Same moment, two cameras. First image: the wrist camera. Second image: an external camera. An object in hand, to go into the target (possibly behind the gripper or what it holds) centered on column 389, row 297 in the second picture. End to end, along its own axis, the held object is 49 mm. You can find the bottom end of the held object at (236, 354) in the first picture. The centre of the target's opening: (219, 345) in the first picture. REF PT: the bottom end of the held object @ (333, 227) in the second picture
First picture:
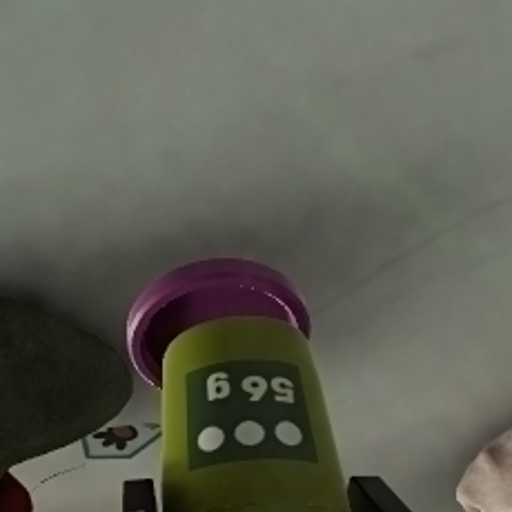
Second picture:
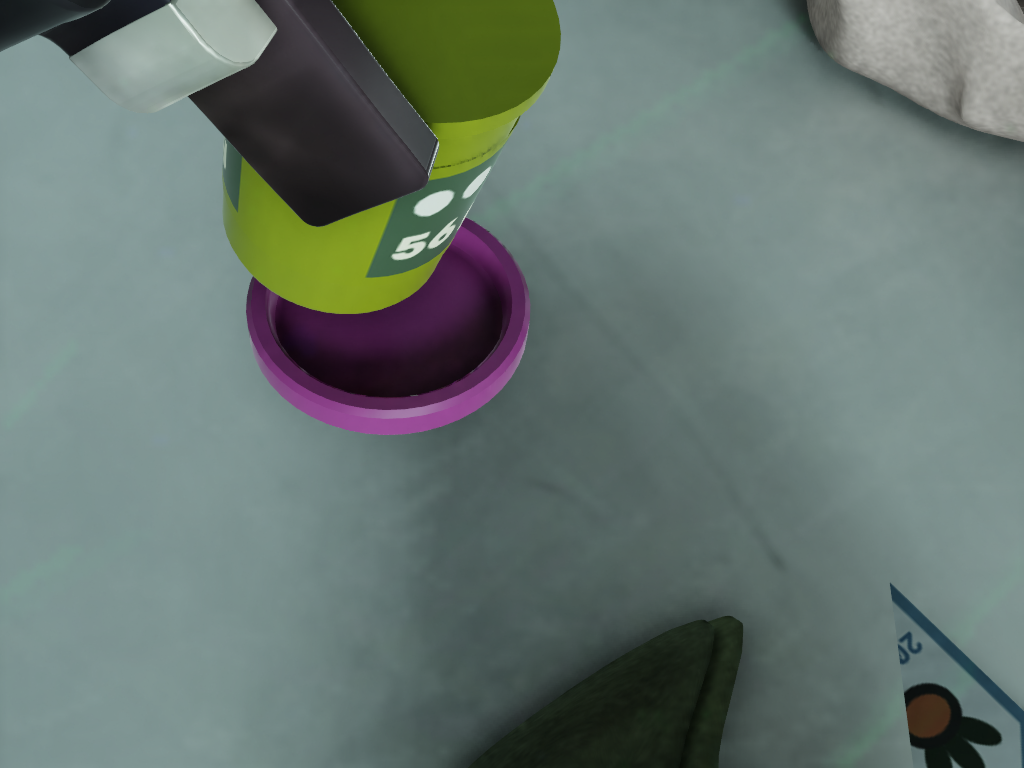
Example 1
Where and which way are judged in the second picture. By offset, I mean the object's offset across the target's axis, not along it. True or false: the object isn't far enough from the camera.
False

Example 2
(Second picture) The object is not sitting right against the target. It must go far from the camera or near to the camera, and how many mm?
Near to the camera, by 5.7 mm.

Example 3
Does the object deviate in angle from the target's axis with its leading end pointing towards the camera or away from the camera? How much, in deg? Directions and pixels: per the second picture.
away, 4 degrees

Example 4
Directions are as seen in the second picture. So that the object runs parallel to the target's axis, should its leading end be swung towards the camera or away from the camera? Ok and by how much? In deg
towards, 4 degrees

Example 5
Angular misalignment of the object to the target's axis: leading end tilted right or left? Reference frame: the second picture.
left

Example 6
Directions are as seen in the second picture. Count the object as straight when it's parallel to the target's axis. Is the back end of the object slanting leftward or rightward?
It slants rightward.
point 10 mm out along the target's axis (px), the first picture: (221, 373)
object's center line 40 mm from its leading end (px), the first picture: (246, 505)
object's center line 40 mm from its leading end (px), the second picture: (382, 53)
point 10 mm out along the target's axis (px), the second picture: (389, 260)
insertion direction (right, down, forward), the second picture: [-0.08, 0.57, 0.82]
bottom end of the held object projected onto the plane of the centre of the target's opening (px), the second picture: (337, 274)
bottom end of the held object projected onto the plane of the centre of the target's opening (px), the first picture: (232, 318)

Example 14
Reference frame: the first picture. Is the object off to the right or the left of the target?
It's off to the right.

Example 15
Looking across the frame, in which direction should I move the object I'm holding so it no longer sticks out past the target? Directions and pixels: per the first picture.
To the left.
